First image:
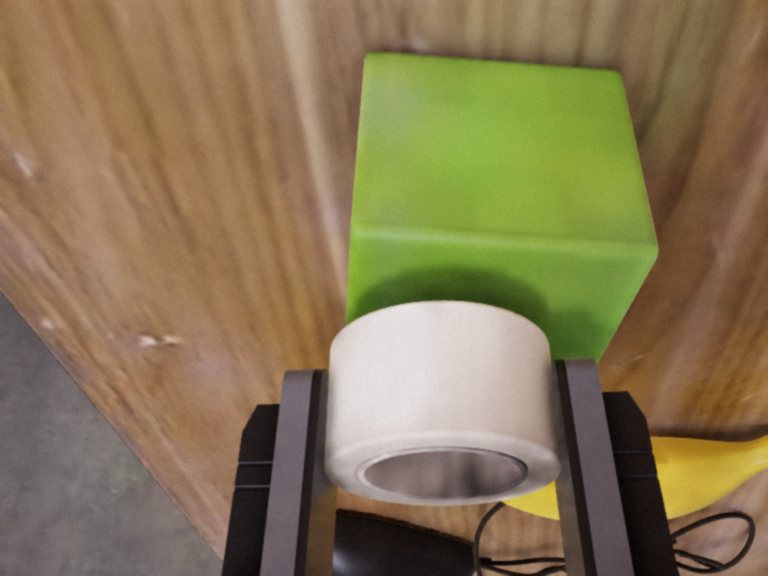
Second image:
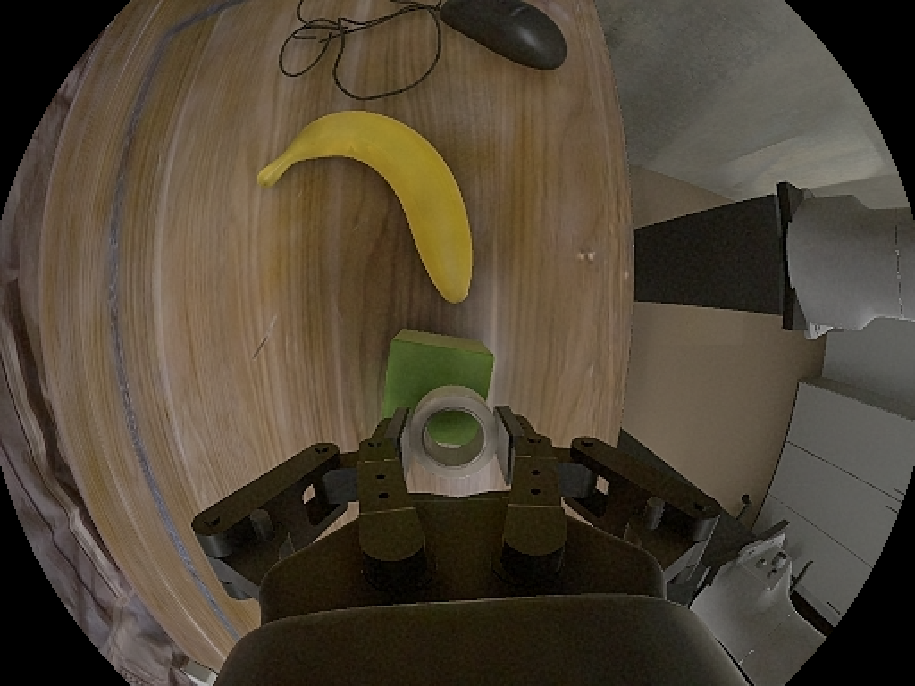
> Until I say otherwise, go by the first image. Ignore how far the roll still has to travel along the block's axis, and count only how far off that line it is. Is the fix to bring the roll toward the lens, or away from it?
Away from the lens, 10.2 mm.

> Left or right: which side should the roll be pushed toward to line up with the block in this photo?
right

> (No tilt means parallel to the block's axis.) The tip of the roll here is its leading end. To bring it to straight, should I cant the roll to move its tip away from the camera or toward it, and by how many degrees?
Tip away from the camera, 6°

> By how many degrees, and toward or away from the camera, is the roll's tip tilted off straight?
6 degrees, toward the camera.
